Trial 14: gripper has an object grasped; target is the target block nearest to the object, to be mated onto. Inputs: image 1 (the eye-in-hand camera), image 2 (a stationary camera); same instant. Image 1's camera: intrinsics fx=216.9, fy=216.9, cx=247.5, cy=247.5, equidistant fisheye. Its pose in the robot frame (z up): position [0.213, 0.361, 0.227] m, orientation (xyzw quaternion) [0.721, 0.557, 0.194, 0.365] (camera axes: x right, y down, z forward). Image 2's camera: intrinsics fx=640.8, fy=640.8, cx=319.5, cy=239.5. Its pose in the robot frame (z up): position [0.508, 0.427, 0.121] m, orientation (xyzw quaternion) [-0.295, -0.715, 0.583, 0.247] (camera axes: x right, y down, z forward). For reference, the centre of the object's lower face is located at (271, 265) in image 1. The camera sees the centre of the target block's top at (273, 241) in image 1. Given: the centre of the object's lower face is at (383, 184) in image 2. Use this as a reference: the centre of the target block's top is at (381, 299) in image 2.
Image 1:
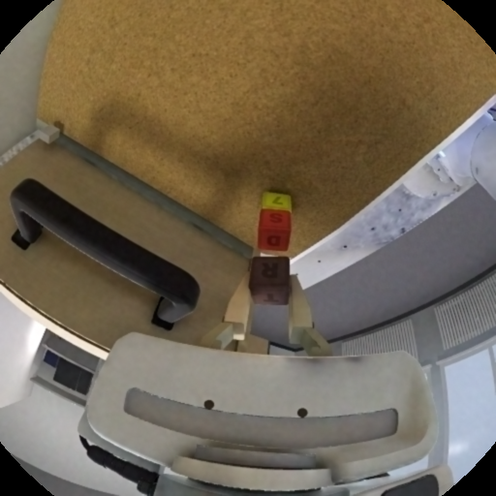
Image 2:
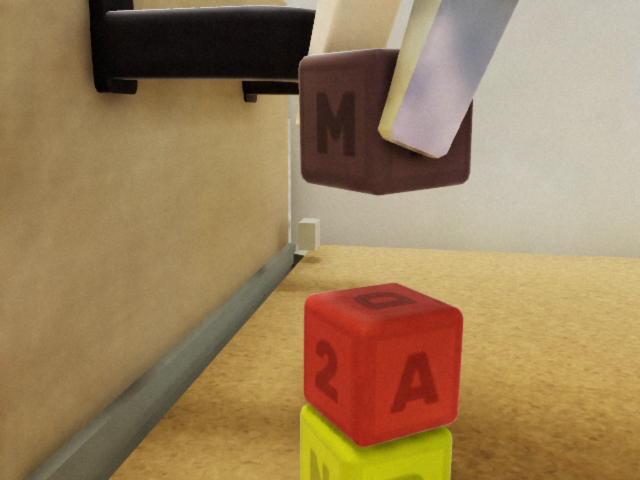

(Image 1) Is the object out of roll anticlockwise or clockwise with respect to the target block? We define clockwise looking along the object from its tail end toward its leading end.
anticlockwise

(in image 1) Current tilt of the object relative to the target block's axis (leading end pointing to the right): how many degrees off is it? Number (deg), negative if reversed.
-0.7

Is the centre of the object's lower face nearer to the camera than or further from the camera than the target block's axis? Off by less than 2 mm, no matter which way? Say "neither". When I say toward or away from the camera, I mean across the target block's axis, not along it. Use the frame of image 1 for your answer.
neither

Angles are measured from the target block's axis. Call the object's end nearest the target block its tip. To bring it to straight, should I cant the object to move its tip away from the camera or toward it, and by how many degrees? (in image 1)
Tip away from the camera, 1.9°

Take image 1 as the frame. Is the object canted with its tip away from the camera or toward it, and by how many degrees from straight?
Tip toward the camera, 1.9°

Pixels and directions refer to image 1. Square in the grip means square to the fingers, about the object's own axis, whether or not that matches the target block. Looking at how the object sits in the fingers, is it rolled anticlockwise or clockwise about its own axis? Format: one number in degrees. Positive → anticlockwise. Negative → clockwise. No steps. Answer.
5.8

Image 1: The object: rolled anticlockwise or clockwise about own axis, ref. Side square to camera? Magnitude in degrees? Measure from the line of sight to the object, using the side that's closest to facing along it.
5.3° anticlockwise

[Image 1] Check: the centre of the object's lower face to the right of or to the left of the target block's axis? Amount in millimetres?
0.3 mm left

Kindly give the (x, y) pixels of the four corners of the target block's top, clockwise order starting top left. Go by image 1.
(258, 228), (290, 231), (287, 252), (258, 249)

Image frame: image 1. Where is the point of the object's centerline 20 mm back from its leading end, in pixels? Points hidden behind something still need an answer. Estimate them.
(270, 283)

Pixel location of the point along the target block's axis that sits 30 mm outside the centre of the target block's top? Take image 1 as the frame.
(272, 263)

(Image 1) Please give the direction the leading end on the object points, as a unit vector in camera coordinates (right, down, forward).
[0.11, -0.76, 0.64]

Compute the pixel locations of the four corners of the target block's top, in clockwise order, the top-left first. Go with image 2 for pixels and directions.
(304, 292), (396, 280), (464, 307), (363, 325)

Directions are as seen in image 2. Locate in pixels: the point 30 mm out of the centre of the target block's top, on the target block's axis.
(384, 193)

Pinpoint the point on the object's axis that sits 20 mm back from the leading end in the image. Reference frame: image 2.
(384, 109)

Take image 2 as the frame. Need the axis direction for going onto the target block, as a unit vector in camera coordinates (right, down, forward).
[-0.01, 0.98, 0.20]

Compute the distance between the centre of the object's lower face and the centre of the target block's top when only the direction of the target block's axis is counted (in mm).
32.5

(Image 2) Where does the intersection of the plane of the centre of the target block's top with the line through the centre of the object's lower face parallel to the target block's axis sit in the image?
(380, 299)

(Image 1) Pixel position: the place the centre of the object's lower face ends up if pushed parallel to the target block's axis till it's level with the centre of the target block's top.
(273, 241)

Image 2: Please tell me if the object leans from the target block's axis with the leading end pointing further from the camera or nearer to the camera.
further

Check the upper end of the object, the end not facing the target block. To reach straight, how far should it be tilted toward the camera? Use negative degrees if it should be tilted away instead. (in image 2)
-1.6°

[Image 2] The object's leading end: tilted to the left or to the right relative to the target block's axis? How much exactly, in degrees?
1.1° right
